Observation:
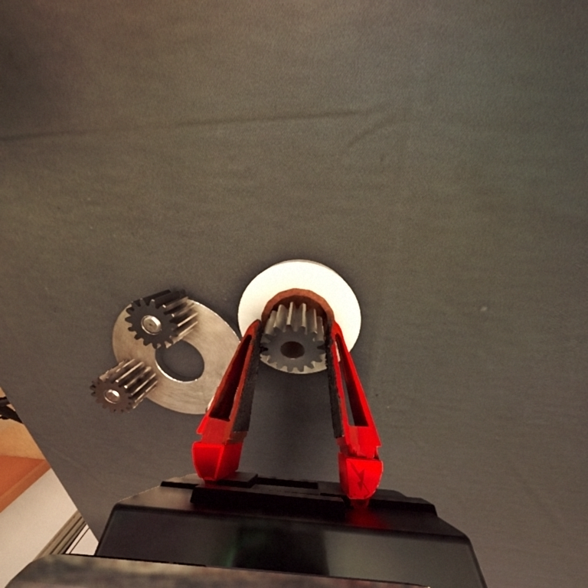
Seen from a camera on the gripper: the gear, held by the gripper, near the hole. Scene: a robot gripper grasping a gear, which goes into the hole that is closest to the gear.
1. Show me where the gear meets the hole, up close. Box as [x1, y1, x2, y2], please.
[210, 270, 340, 400]
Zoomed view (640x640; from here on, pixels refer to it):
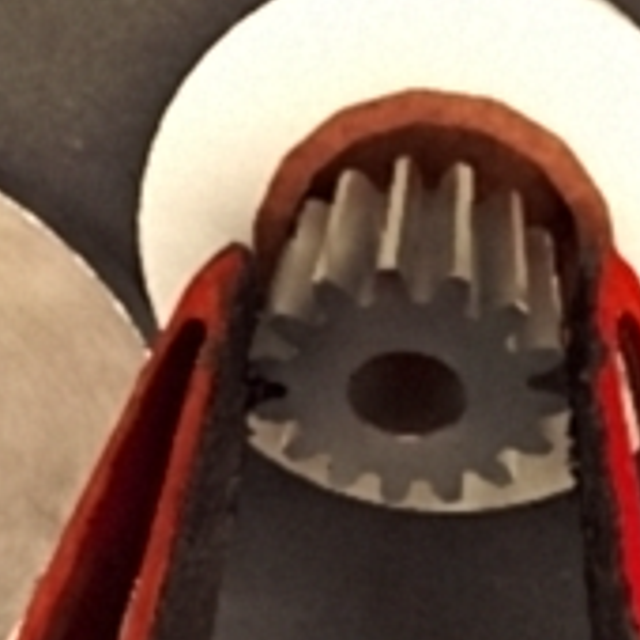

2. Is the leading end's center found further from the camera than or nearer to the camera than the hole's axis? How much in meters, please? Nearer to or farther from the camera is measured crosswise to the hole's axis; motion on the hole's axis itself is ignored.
nearer, 0.0007 m

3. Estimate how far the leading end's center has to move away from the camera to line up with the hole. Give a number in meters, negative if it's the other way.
+0.0007

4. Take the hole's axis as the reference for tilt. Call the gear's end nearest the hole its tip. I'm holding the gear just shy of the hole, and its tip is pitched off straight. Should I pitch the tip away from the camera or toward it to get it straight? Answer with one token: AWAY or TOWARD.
AWAY

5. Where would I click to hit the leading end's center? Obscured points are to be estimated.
[418, 274]

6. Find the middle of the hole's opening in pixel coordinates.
[432, 265]

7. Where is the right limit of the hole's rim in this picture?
[581, 287]

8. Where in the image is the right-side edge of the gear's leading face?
[554, 291]

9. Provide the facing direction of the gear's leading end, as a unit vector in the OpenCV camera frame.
[0.07, -0.47, 0.88]

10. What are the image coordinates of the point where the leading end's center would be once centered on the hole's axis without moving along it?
[430, 280]

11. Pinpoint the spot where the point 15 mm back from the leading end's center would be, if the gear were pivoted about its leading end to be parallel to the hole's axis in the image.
[410, 324]

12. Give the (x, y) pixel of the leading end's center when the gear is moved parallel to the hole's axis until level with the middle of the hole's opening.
[421, 259]

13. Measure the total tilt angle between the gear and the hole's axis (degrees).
10.9°

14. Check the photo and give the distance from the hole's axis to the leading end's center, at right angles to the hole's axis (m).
0.0021 m
